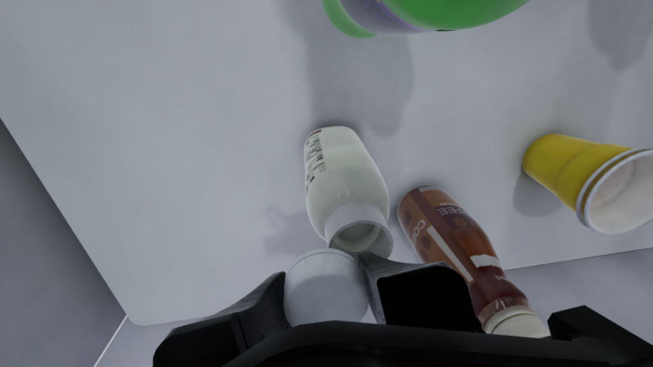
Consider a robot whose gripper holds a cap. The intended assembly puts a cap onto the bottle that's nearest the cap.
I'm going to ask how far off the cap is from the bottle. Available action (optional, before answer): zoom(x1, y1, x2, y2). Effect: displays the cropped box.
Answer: zoom(220, 147, 440, 367)
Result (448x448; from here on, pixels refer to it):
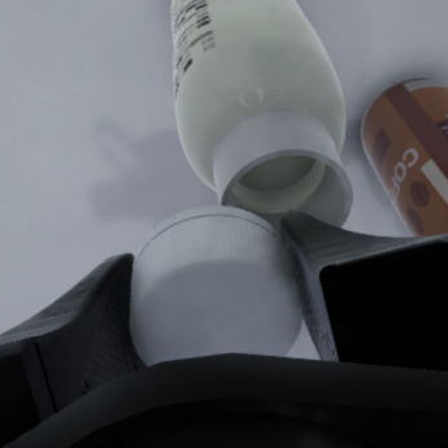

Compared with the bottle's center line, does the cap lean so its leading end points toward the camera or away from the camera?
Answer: away

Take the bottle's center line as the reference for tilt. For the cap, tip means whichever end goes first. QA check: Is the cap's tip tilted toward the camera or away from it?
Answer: The tip is tilted 6° away from the camera.

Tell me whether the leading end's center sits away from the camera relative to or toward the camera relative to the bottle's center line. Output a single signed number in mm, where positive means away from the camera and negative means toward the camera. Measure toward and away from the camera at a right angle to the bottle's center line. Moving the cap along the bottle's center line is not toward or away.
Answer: 10.4

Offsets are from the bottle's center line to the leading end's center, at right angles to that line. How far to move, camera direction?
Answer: 10.4 mm toward the camera.
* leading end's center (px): (211, 273)
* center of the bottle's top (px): (287, 205)
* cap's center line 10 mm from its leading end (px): (214, 302)
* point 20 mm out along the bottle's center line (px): (305, 264)
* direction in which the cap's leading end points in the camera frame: [-0.07, -0.35, 0.93]
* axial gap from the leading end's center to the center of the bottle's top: 7.0 mm
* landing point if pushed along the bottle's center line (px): (209, 252)
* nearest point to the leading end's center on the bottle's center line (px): (292, 224)
